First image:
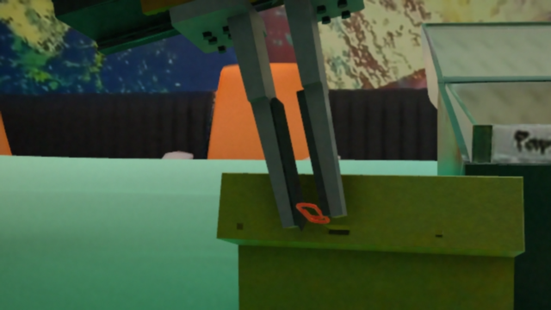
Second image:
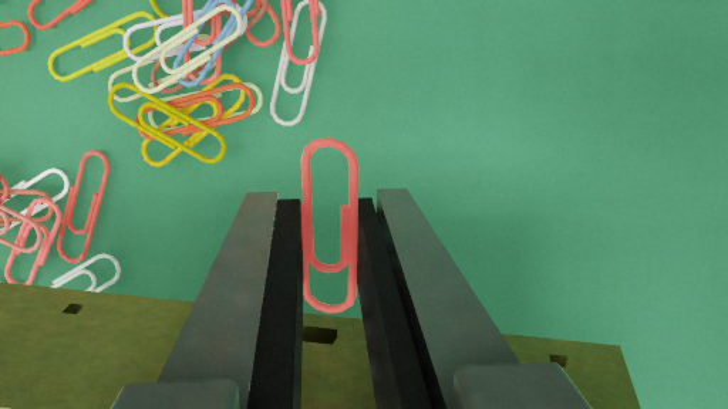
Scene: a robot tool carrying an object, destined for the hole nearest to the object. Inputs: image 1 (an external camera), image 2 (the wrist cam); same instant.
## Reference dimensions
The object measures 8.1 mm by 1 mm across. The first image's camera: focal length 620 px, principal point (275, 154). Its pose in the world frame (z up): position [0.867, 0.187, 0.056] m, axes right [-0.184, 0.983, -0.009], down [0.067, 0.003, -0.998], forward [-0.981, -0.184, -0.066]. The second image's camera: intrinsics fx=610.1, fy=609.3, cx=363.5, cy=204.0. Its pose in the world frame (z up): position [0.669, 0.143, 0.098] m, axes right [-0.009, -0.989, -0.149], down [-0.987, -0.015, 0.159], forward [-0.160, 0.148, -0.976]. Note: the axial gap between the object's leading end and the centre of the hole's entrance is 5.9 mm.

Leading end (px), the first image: (321, 222)
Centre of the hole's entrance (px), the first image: (335, 229)
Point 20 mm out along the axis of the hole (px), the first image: (327, 223)
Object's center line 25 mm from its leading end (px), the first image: (307, 206)
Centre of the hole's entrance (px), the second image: (302, 333)
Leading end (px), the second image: (329, 312)
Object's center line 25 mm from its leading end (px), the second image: (326, 156)
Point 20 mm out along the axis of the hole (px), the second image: (297, 216)
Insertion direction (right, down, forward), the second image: [-0.01, 0.90, 0.44]
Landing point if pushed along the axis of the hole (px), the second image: (329, 345)
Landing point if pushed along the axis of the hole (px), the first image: (323, 224)
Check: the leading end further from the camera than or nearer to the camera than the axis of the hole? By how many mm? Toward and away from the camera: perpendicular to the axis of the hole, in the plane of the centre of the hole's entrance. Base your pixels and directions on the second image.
Nearer, 3.1 mm
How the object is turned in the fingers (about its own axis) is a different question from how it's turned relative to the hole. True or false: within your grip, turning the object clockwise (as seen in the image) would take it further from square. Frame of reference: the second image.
True
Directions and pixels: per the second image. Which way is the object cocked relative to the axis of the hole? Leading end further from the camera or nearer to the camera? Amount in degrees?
Further, 5°
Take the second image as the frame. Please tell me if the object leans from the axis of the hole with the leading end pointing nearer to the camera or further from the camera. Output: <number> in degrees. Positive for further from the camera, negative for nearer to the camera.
+5
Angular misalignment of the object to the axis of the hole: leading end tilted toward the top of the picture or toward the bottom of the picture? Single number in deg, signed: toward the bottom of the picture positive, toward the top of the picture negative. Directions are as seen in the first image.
+5
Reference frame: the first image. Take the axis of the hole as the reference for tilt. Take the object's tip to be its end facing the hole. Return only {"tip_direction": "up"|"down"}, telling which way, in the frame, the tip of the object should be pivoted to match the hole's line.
{"tip_direction": "up"}
